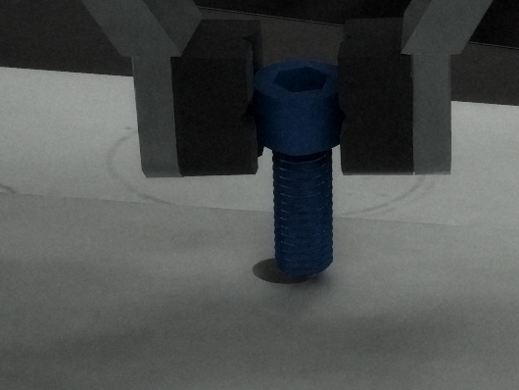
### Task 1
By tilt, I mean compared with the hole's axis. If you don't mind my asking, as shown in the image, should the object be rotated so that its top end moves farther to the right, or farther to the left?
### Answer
Its top end should move 4° farther to the right.
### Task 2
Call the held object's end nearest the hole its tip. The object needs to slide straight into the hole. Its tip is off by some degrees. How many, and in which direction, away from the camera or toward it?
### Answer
9 degrees, away from the camera.
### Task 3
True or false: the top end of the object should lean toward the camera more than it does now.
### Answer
False
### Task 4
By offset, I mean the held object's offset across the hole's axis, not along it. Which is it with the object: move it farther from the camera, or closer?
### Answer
Move it farther from the camera, 1.7 mm.
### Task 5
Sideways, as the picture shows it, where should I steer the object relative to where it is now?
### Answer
Further left
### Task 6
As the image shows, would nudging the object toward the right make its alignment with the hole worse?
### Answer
Yes
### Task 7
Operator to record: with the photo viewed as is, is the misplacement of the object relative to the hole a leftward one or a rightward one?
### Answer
Rightward
